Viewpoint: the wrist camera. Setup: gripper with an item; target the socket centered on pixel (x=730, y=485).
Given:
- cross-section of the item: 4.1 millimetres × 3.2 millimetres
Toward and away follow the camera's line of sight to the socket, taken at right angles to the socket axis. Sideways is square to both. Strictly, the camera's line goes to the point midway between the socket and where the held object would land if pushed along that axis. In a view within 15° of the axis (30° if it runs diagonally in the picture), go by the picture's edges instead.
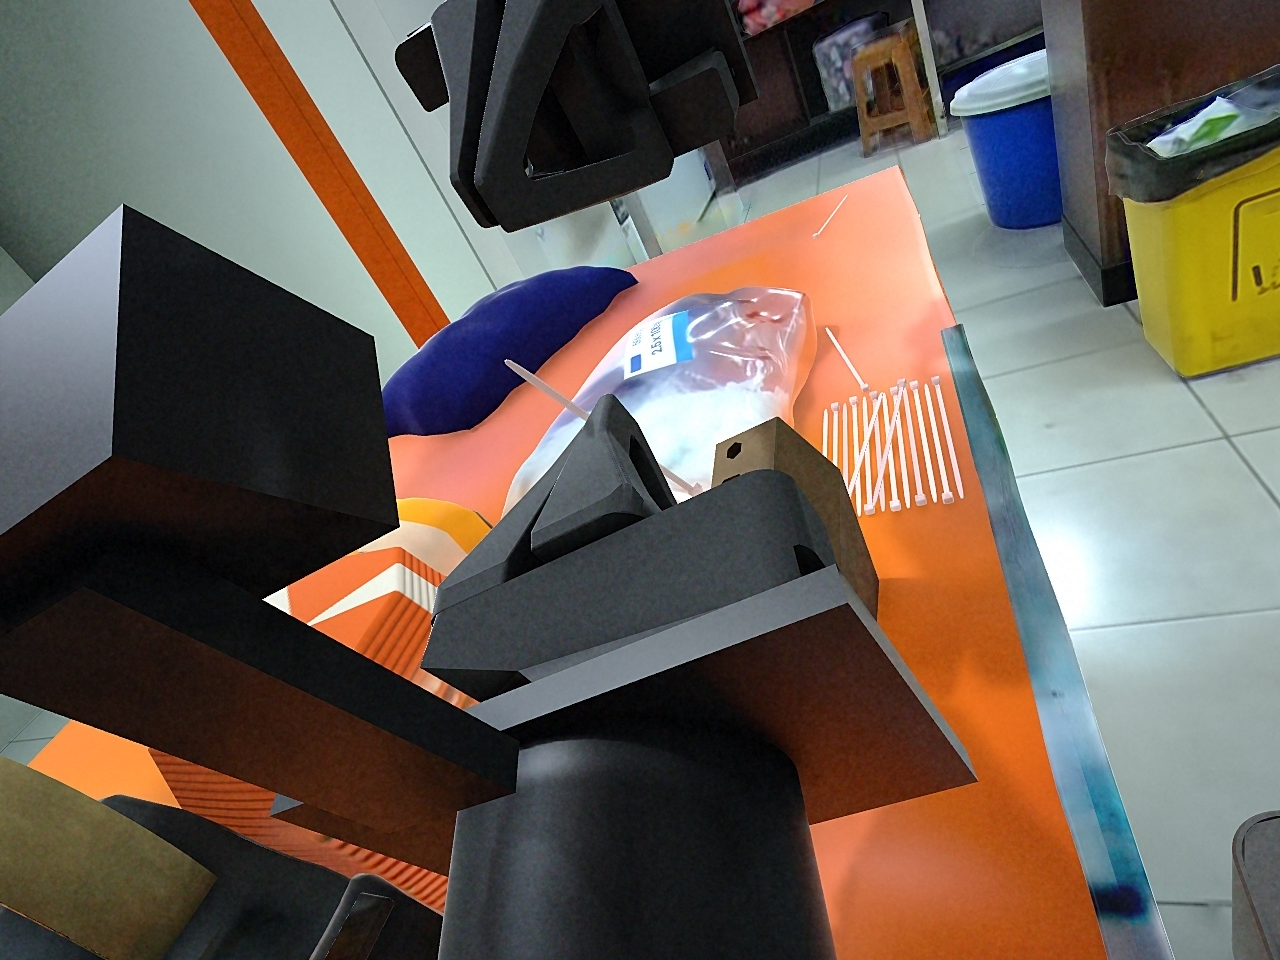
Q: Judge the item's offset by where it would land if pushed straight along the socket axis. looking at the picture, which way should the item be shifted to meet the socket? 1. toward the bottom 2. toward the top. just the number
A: 2
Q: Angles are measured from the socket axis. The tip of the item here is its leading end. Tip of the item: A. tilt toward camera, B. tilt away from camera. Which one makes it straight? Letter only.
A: A
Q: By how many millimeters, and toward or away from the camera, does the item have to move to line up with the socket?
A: 6.2 mm toward the camera.
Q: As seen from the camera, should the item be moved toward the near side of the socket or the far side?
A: near
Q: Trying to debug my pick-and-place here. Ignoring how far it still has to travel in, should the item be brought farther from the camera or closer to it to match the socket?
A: Closer
